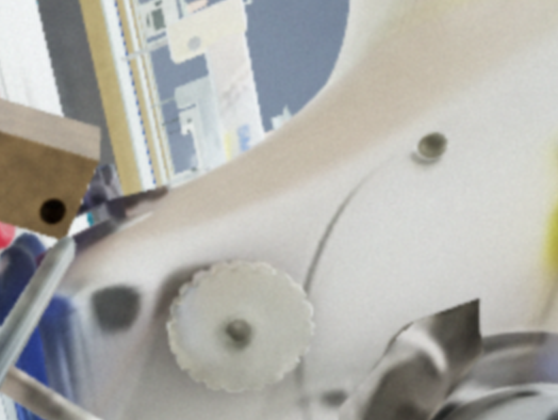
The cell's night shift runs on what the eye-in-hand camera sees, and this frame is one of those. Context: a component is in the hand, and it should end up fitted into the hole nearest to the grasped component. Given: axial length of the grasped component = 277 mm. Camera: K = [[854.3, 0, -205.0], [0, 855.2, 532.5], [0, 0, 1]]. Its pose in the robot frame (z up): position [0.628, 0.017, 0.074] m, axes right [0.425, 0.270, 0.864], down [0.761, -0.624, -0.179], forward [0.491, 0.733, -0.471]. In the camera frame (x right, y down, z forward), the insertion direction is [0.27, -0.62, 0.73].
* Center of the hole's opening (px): [52, 211]
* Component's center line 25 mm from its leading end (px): [51, 267]
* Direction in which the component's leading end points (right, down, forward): [0.42, -0.54, 0.73]
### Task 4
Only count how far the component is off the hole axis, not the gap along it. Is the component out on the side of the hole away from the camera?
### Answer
No
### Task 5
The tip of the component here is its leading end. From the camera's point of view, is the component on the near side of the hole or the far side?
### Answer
The near side.
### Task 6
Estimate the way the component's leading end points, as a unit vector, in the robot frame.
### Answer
[0.13, 0.98, 0.12]
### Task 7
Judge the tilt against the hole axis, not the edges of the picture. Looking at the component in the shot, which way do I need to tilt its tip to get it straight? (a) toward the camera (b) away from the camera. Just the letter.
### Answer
a
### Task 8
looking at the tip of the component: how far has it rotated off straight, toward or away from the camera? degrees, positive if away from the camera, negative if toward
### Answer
+4°
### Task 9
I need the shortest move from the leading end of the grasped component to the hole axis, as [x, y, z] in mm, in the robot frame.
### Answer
[-1.1, 0.0, -5.6]
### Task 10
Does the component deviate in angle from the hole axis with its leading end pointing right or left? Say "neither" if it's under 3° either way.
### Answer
Right
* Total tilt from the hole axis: 10°
